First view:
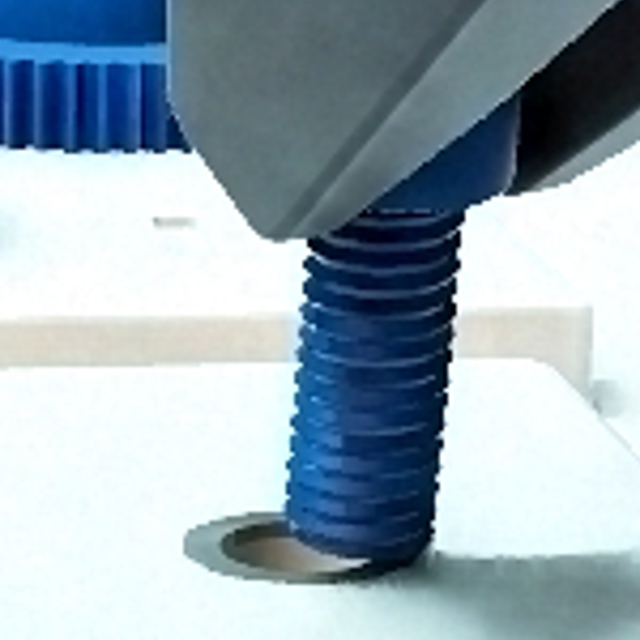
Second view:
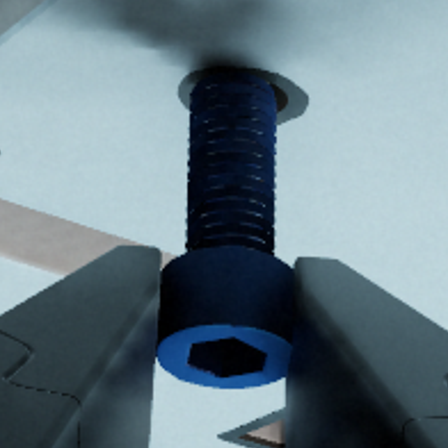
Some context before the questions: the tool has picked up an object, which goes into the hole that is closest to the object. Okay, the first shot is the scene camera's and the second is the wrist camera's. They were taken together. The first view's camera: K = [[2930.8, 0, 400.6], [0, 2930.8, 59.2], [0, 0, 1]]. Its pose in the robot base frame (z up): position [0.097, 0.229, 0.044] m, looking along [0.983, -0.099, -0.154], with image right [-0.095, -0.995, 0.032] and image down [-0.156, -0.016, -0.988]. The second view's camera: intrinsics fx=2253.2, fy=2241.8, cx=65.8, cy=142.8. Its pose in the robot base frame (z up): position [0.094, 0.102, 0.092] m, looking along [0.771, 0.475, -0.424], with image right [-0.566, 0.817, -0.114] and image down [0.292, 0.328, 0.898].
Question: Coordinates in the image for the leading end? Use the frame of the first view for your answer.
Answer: [358, 528]
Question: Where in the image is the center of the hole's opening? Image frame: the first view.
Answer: [299, 546]
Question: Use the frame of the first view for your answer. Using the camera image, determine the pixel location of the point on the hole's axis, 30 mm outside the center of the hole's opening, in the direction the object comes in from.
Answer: [314, 2]
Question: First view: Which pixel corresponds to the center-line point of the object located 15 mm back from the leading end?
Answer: [377, 266]
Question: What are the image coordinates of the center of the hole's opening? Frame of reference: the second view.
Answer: [242, 97]
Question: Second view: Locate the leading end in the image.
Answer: [233, 95]
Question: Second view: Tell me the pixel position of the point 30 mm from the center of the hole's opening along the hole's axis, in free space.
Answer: [215, 388]
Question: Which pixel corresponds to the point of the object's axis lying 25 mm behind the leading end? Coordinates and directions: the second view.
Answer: [226, 328]
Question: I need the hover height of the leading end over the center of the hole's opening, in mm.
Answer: 1.8 mm
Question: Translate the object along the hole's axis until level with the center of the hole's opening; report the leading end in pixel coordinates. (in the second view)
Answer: [235, 78]
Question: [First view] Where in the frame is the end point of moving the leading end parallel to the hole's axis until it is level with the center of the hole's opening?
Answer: [357, 561]
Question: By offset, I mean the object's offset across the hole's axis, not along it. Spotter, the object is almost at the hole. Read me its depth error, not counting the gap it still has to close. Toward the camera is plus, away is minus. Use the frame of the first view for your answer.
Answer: +2.3 mm
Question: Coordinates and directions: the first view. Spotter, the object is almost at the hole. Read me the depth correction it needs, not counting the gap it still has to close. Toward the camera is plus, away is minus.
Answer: -2.3 mm
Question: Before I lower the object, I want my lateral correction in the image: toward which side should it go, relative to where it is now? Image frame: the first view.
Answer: The left.
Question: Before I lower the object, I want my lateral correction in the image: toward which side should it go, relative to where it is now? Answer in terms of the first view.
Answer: The left.
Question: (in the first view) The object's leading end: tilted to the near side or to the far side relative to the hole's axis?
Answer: far side
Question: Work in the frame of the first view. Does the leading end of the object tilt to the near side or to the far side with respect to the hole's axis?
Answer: far side
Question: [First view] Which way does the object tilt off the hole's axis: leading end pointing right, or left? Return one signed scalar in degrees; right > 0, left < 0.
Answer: -2
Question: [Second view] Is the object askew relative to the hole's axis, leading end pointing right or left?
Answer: left
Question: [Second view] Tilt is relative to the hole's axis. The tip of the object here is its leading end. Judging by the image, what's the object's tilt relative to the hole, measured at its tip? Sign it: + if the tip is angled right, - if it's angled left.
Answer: -3°
